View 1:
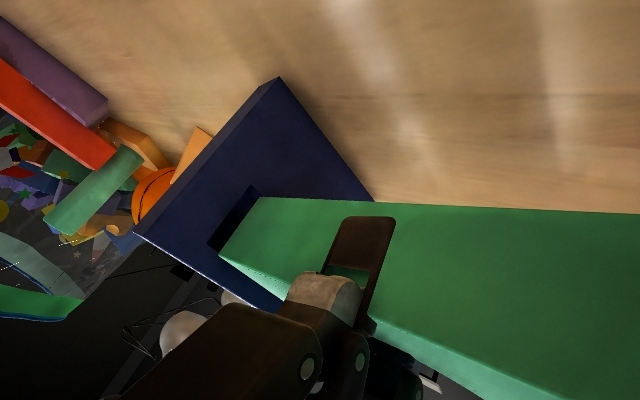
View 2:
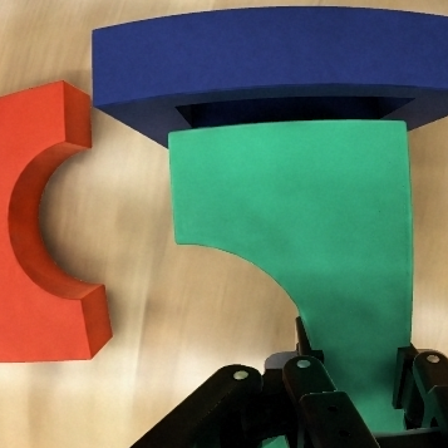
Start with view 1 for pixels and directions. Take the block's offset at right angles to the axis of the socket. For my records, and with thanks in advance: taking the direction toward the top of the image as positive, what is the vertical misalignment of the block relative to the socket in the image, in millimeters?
-4.7 mm
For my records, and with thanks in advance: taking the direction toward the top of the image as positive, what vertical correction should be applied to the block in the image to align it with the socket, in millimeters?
+4.7 mm
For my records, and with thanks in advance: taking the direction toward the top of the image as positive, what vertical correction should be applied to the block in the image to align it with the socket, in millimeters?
+4.7 mm
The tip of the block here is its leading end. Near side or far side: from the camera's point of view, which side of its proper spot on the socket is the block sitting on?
Far side
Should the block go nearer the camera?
Yes
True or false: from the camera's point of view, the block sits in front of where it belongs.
False
